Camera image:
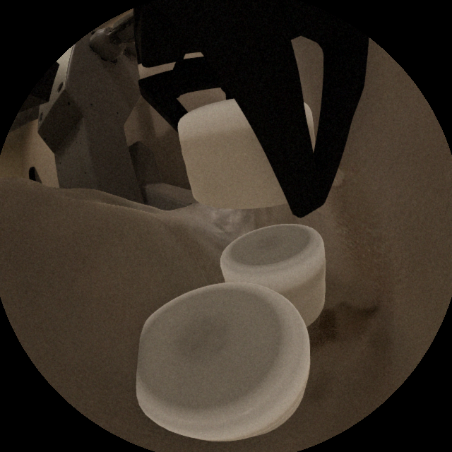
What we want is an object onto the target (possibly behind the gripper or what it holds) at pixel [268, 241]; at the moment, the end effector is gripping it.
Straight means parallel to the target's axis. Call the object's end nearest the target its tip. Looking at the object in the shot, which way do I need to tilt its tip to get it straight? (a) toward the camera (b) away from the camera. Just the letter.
a
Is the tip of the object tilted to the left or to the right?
The tip is tilted to the left.
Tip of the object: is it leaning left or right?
Left.
